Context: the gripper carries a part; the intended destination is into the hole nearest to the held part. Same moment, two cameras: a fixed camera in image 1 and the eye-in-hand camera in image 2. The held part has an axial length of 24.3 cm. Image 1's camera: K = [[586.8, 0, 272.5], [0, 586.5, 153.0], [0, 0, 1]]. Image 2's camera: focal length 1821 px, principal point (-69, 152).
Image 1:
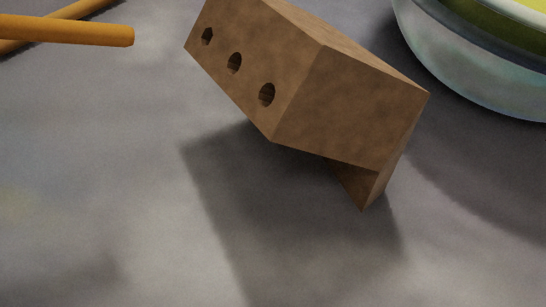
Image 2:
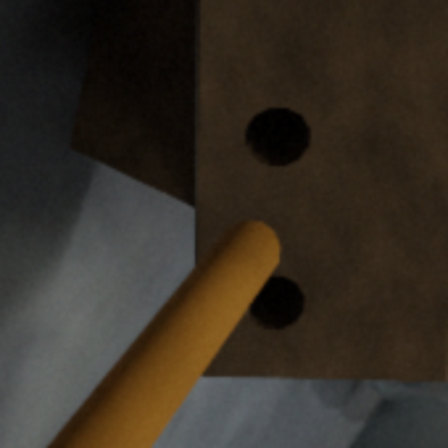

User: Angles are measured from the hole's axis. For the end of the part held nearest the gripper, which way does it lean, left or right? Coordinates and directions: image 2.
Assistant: left
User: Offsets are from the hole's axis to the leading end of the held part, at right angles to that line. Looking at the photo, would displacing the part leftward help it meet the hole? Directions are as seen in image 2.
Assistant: No
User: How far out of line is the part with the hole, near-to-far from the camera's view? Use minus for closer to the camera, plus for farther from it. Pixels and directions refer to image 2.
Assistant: -3.0 mm
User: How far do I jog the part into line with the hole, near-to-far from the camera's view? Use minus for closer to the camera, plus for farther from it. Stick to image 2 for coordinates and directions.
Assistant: +3.0 mm
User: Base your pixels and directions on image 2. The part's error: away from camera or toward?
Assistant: Toward the camera.
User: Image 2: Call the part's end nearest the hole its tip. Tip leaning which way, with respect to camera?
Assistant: Away from the camera.
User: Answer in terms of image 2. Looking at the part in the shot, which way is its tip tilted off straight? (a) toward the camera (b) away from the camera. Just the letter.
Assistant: b
